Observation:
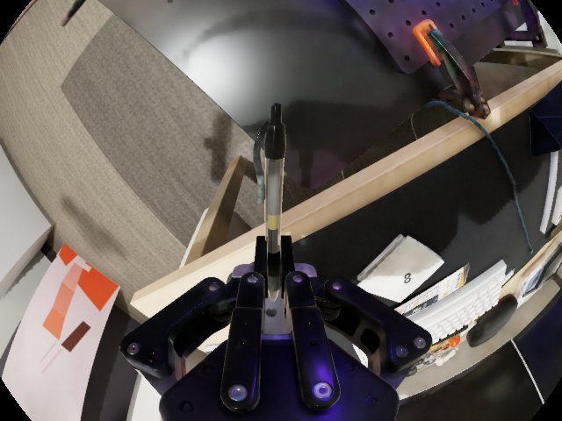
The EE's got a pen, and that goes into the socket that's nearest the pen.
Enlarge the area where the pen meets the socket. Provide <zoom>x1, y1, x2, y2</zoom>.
<zoom>220, 260, 320, 360</zoom>
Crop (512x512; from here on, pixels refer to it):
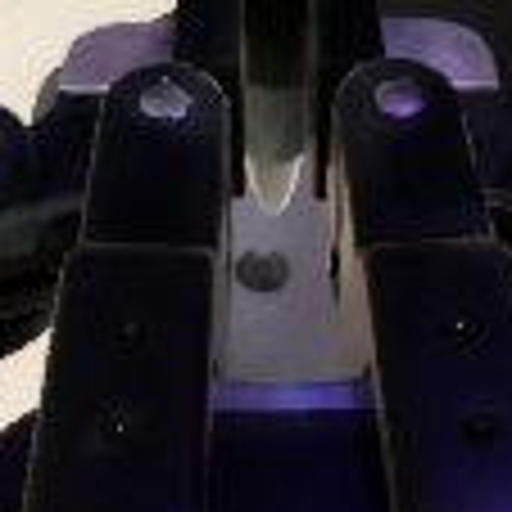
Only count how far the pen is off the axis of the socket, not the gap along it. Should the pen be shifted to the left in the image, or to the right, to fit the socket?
It should be shifted to the left.
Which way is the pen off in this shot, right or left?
It's off to the right.
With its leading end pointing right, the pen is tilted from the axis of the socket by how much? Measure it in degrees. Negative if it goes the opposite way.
-1
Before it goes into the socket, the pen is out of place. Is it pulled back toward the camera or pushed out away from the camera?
Pulled back
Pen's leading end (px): (272, 205)
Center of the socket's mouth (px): (262, 270)
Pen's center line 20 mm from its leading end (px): (273, 125)
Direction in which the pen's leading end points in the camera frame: [-0.03, 0.86, 0.51]
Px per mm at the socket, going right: 5.8
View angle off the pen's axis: 37°
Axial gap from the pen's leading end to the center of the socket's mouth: 0.0221 m
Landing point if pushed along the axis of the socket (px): (274, 279)
